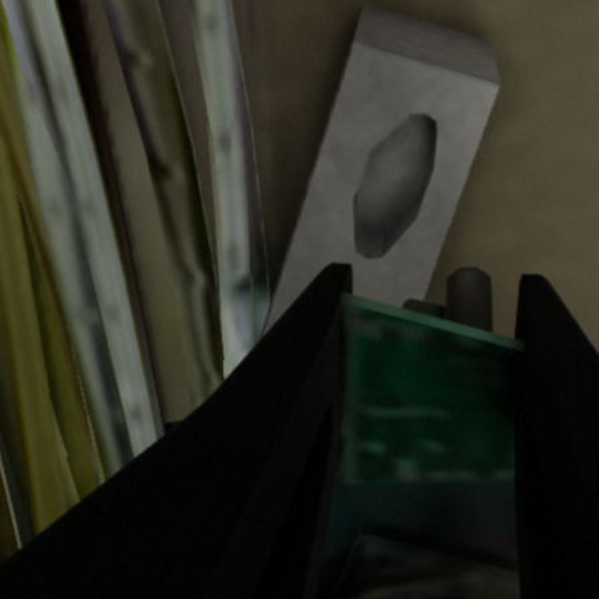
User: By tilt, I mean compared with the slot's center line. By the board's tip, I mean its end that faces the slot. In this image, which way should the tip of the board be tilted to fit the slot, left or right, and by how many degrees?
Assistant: Right, 2 degrees
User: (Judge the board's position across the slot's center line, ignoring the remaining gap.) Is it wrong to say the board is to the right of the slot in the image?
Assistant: No
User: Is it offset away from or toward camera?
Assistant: Toward
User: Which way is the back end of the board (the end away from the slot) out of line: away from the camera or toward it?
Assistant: Away from the camera
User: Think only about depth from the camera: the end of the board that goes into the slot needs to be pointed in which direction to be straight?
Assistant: Away from the camera
